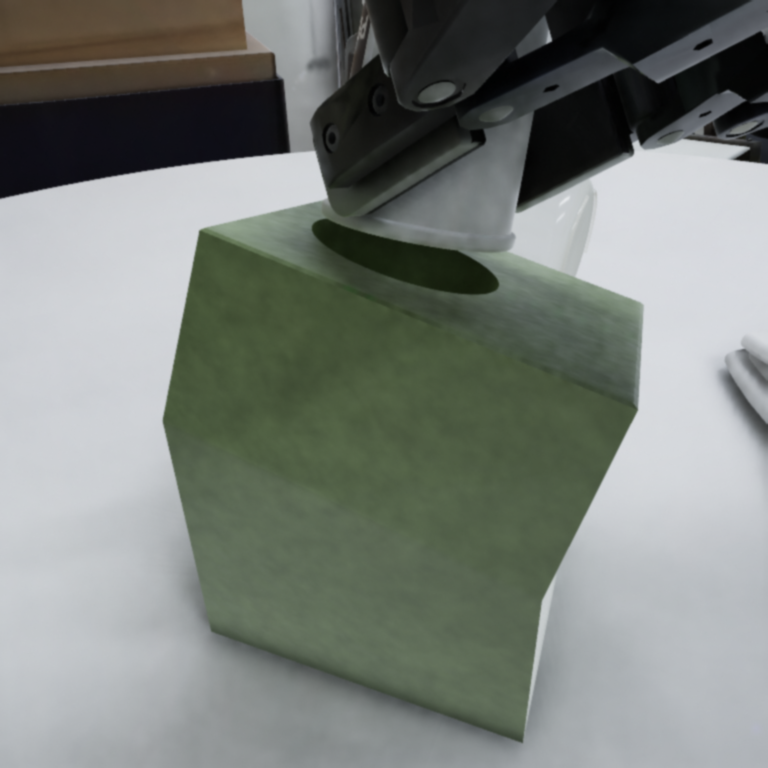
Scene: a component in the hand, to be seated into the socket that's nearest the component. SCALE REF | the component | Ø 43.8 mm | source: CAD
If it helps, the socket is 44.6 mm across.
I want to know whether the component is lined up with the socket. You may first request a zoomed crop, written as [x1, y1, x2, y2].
[260, 60, 570, 370]
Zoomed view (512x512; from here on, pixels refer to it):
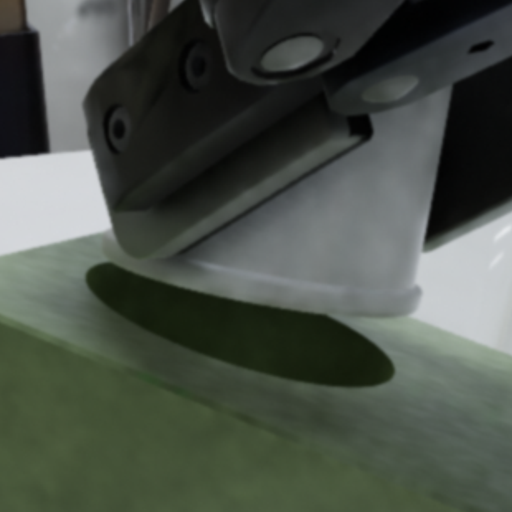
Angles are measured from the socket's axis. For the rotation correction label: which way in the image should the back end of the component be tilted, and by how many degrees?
Right, 6°
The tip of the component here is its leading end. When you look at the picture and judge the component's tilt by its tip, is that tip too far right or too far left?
The tip is too far right.
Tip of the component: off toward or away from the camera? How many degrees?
Toward, 5°
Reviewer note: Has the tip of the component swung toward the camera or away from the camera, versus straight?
The tip has swung 5° toward the camera.
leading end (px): [258, 284]
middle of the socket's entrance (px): [242, 319]
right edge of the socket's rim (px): [394, 369]
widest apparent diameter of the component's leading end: 320 px
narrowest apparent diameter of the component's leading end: 44 px
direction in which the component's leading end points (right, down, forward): [-0.19, 0.92, 0.33]
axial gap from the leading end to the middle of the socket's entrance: 5 mm
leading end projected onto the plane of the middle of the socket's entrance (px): [246, 321]
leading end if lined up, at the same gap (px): [253, 283]
